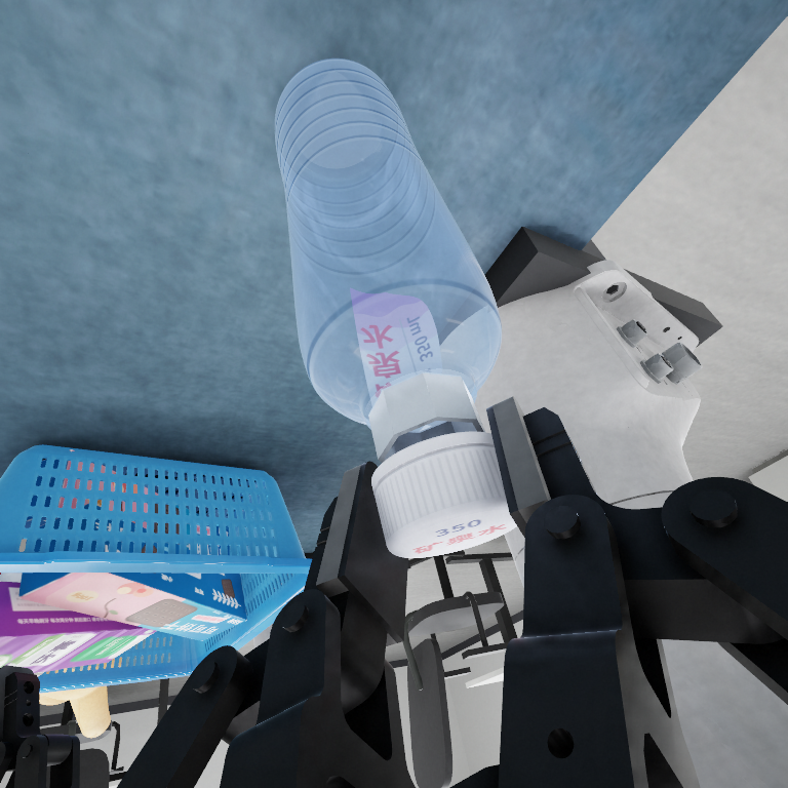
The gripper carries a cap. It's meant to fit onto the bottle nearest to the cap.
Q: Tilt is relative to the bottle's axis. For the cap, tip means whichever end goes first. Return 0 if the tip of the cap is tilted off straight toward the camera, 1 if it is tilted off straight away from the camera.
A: 0
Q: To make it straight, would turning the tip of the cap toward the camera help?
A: No
